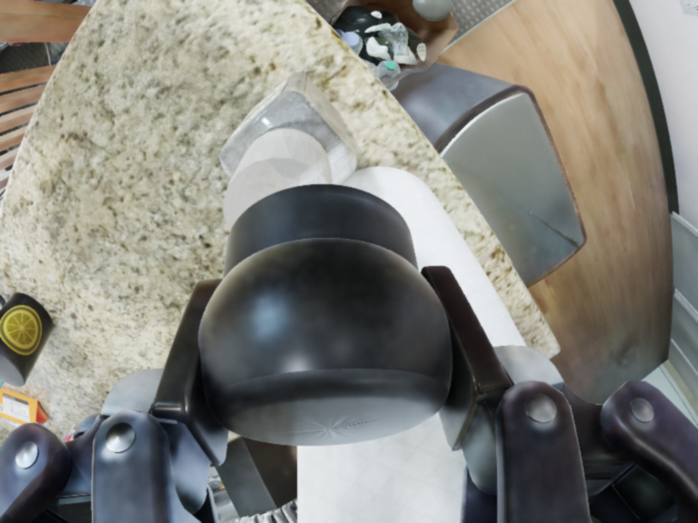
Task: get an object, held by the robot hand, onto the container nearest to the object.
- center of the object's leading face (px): [319, 257]
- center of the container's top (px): [279, 211]
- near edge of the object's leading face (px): [330, 182]
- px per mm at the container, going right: 2.7
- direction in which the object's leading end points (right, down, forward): [-0.09, -0.76, 0.64]
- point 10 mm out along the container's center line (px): [277, 225]
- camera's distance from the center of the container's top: 13.0 cm
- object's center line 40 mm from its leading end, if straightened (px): [328, 390]
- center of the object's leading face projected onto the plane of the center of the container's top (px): [316, 192]

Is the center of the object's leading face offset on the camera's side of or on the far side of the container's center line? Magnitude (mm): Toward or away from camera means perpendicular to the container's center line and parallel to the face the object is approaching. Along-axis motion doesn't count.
camera's side, 9 mm

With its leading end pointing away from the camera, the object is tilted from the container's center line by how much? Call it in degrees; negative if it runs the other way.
-14.4

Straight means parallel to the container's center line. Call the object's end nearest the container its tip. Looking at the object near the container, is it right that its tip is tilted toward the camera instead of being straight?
Yes

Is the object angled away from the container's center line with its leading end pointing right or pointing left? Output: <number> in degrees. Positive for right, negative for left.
-1.3

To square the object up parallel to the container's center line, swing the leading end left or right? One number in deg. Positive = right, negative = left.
1.3
